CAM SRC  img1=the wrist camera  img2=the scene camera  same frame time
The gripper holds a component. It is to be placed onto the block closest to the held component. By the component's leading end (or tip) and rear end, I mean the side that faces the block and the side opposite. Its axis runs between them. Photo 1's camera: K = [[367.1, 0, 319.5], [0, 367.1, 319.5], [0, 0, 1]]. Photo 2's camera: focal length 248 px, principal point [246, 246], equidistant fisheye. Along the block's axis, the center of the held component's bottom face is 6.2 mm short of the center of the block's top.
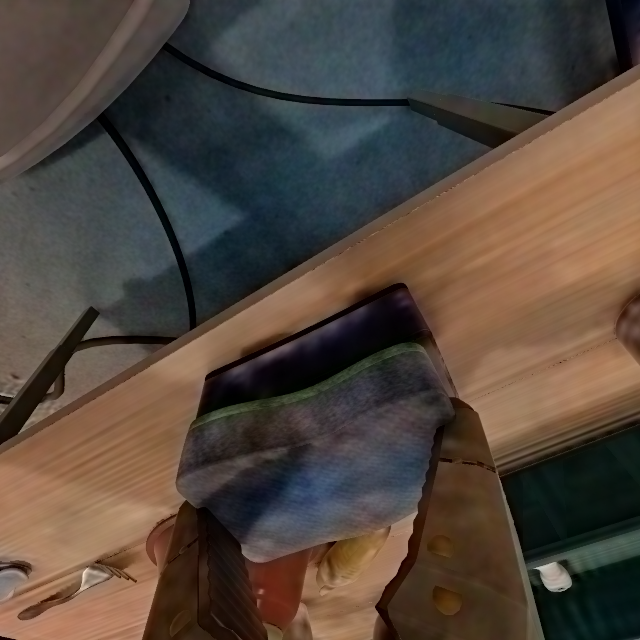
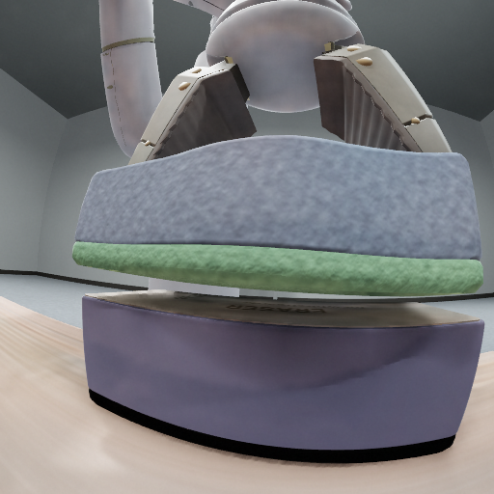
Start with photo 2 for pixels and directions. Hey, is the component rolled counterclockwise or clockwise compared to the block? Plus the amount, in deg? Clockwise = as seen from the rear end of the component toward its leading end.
6° clockwise
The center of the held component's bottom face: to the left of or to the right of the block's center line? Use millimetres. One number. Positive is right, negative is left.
-1.5
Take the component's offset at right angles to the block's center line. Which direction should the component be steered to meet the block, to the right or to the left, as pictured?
It should be steered to the right.
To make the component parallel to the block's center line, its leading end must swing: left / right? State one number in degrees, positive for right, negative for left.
2
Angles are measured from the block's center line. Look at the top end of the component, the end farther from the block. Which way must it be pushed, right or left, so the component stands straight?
Left
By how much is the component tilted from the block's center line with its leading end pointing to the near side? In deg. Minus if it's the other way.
5
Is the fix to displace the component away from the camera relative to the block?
Yes
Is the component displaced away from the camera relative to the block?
No
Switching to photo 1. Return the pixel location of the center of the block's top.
[327, 418]
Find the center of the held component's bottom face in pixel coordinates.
[328, 432]
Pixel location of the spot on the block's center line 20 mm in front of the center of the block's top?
[331, 453]
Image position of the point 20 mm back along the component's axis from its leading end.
[332, 467]
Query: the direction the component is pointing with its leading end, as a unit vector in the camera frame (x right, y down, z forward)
[-0.07, -0.51, 0.86]
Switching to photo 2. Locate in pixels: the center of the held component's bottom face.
[270, 289]
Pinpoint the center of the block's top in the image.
[274, 307]
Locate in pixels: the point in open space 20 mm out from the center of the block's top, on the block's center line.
[276, 248]
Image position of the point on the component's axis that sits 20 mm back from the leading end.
[275, 230]
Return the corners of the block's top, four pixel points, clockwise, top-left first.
[76, 293], [162, 288], [415, 301], [493, 319]
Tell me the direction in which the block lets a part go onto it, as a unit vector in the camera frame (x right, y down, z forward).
[-0.05, 0.99, -0.10]
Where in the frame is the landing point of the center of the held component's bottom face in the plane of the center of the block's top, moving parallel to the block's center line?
[269, 308]
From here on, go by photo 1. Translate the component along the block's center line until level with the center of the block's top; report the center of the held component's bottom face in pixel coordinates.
[327, 422]
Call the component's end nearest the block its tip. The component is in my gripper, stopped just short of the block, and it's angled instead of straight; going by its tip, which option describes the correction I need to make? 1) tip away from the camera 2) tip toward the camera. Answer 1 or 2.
2
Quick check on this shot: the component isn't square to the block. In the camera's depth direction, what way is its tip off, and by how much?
Away from the camera, 5°
